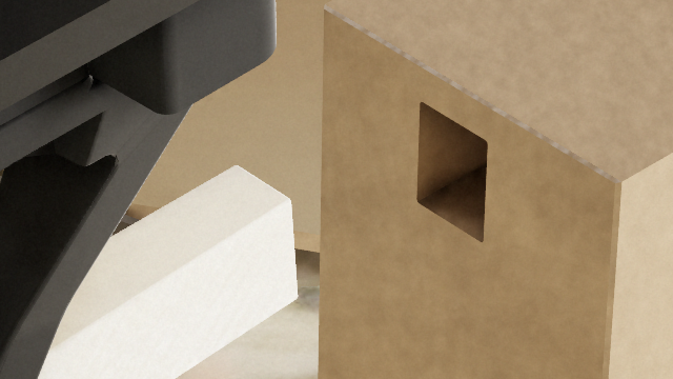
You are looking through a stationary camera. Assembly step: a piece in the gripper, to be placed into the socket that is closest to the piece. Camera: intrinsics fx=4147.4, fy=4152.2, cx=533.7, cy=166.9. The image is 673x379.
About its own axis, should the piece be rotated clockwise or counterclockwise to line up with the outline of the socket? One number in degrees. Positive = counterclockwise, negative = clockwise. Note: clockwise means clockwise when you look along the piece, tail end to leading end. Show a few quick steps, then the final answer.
Across its leading end, its midline runs from (266, 179) to (273, 279)
Matched to the socket, that would run from (268, 180) to (271, 278)
So it's rolled about 3° counterclockwise
Answer: -3
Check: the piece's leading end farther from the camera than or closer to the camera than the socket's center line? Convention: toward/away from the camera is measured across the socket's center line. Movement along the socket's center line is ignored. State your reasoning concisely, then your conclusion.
Leading end at (269, 229), socket at (451, 172)
Gap along the axis ≈ 31.3 mm
Pushed straight in, it lands at (442, 135)
Its miss has a component of 9.5 px closer to the camera
Scale that way ≈ 4.39 px/mm
Offset = 9.5 / 4.39 = 2.2 mm
Answer: Closer
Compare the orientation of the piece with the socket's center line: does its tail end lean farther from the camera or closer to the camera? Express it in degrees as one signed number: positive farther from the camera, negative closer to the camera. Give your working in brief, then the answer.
If it were straight, the piece would be seen about 57° from end-on
It's seen about 58° from end-on
Its tail end leans 58 - 57 = 1° farther from the camera, so its leading end points closer to the camera
Answer: 1
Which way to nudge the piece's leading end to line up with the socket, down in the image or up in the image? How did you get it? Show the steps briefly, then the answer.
Leading end at (269, 229), socket at (451, 172)
Gap along the axis ≈ 31.3 mm
Pushed straight in, it lands at (442, 135)
Its miss has a component of 36.5 px up in the image
Scale that way ≈ 7.49 px/mm
Offset = 36.5 / 7.49 = 4.9 mm
Answer: Down
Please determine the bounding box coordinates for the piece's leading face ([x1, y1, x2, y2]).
[236, 162, 302, 296]
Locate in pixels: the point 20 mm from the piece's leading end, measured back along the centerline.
(154, 299)
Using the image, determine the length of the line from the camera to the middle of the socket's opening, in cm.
55.5 cm
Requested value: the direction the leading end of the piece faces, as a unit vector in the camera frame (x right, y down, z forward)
[0.69, -0.43, 0.59]
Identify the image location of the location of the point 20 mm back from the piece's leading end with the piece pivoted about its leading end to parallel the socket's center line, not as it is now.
(153, 293)
